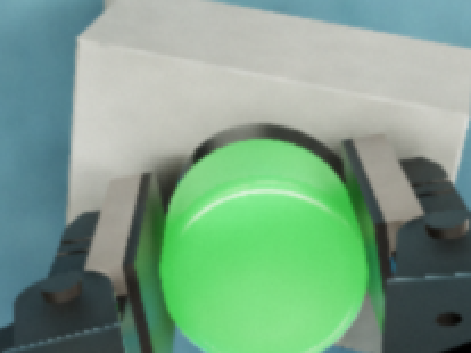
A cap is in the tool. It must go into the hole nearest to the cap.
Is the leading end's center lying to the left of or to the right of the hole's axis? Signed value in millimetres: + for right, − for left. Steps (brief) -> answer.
Leading end at (260, 229), hole at (268, 211)
Gap along the axis ≈ 6.7 mm
Pushed straight in, it lands at (268, 210)
Its miss has a component of 0.2 px right
Scale that way ≈ 5.99 px/mm
Offset = 0.2 / 5.99 = 0.0 mm
Answer: 0.0
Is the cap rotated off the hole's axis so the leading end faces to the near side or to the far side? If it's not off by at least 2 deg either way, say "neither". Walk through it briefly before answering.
Leading end at (260, 229)
10 mm back along its center line: (262, 254)
If it were straight, that would be at (247, 261)
The difference has a component of 10.7 px to the near side
At about 5.51 px/mm, that's 10.7 / 5.51 = 1.9 mm
Its back end leans asin(1.9 / 10) = 11° that way, so its leading end points to the far side
Answer: Far side
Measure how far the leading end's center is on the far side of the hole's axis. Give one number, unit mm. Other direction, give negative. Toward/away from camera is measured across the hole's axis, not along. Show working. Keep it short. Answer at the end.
Leading end at (260, 229), hole at (268, 211)
Gap along the axis ≈ 6.7 mm
Pushed straight in, it lands at (268, 210)
Its miss has a component of 0.9 px to the near side
Scale that way ≈ 5.17 px/mm
Offset = 0.9 / 5.17 = 0.2 mm
Answer: -0.2
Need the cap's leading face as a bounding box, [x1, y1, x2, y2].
[166, 139, 355, 315]
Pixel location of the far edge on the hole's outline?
(238, 285)
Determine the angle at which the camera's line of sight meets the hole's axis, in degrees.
30 deg
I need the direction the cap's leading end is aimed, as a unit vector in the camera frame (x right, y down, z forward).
[0.01, -0.28, 0.96]
